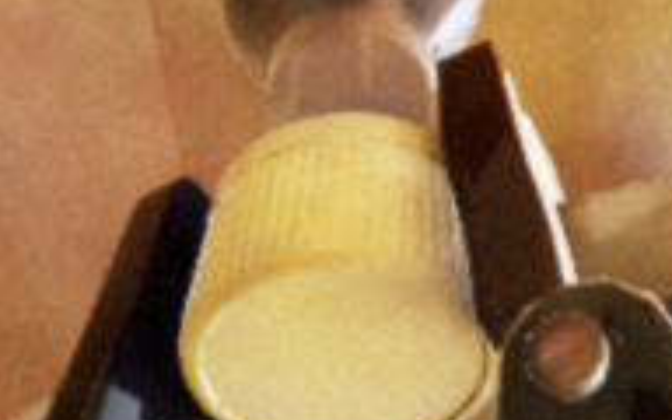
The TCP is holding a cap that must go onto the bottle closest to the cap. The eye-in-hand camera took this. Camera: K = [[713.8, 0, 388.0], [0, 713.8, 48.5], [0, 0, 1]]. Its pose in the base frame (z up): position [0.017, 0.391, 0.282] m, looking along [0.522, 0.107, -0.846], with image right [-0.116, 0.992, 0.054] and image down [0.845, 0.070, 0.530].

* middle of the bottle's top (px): (362, 171)
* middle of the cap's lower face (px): (351, 224)
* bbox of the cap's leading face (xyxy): [213, 112, 487, 315]
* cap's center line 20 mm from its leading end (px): (349, 373)
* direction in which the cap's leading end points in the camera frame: [-0.04, -0.51, 0.86]
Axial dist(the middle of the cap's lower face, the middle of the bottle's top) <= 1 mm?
no
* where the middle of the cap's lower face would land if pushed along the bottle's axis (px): (350, 160)
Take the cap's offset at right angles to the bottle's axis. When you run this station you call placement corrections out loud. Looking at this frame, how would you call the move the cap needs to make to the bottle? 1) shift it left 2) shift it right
2
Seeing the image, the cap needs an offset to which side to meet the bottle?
The right
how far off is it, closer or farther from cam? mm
closer, 2.0 mm
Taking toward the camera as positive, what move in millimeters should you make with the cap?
-2.0 mm
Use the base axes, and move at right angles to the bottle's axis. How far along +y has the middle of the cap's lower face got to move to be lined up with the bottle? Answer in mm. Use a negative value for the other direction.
+1.8
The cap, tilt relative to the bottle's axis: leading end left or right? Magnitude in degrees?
right, 1 degree
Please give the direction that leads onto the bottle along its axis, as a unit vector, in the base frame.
[0.00, 0.00, -1.00]
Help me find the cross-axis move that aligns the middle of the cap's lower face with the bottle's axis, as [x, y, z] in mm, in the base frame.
[1.8, 1.8, 0.0]
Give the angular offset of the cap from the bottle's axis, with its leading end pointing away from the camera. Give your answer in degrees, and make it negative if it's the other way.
+1
